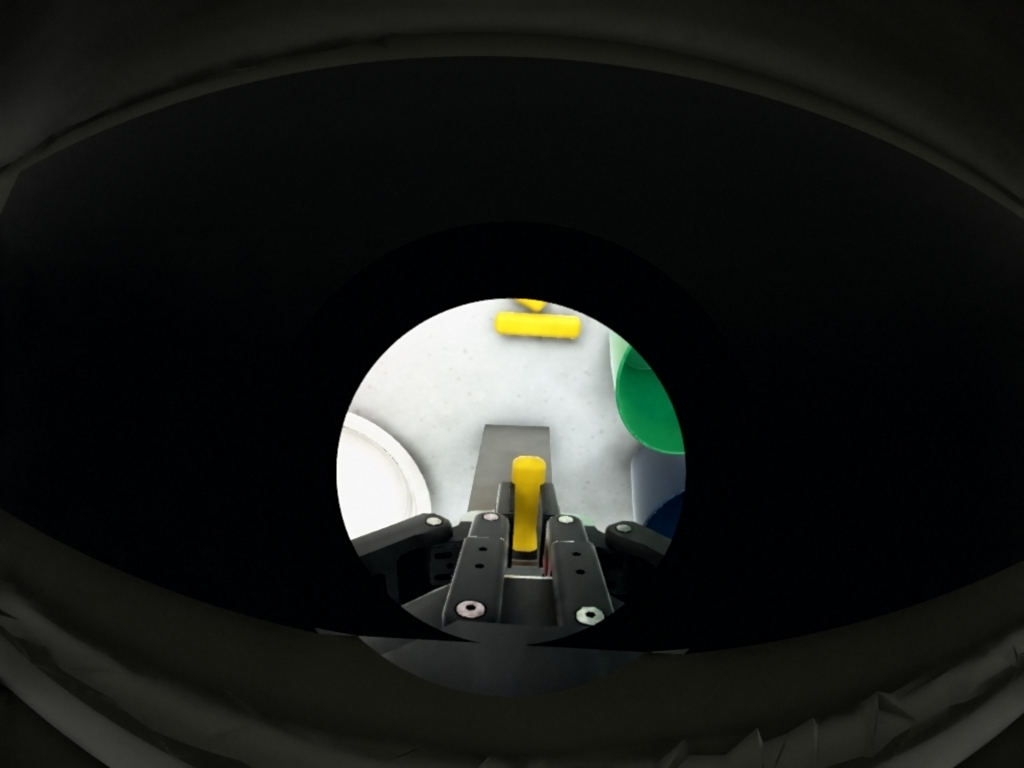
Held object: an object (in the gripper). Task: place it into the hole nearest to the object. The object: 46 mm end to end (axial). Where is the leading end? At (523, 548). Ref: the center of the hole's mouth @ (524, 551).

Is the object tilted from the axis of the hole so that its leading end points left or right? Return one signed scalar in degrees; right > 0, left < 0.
-1
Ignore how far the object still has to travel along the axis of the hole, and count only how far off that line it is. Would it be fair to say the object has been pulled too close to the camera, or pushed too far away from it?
pulled
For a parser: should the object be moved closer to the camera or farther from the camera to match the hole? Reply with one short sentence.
It should be moved farther from the camera.
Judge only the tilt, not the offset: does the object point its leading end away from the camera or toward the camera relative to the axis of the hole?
toward
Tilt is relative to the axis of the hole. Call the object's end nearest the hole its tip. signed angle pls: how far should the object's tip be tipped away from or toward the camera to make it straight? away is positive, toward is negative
+8°
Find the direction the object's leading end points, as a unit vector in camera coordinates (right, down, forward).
[-0.05, 0.96, 0.27]
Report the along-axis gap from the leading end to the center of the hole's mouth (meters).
0.004 m
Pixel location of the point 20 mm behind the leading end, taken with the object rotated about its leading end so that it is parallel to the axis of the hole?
(524, 515)
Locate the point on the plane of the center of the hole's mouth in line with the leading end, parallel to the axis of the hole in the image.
(523, 553)
